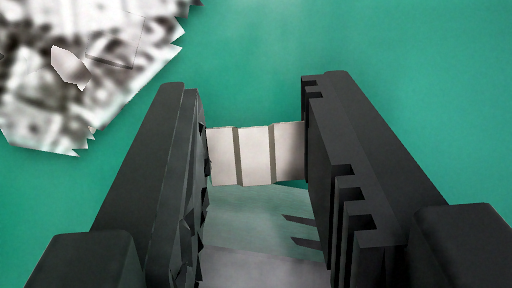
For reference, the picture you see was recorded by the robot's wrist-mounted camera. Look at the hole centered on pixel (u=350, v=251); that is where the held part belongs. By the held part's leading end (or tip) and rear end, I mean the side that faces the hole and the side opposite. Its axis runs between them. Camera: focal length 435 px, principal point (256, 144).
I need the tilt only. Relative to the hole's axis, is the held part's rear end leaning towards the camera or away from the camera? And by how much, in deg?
towards, 18.2°

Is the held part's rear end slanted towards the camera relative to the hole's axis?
yes

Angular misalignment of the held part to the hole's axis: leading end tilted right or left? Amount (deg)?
right, 10.8°

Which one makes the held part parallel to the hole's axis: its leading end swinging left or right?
left

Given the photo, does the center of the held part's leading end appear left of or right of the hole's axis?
left

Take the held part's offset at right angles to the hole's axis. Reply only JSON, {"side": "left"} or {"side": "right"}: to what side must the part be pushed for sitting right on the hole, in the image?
{"side": "right"}

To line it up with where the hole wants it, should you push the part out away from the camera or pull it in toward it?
Pull in

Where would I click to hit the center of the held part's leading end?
(261, 181)

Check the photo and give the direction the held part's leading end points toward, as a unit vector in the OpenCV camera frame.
[0.06, 0.91, 0.40]

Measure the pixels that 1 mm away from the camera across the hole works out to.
2.2

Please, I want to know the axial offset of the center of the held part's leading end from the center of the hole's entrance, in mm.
7 mm

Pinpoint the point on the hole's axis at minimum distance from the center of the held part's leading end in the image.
(360, 207)

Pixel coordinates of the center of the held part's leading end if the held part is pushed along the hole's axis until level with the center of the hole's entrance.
(253, 221)
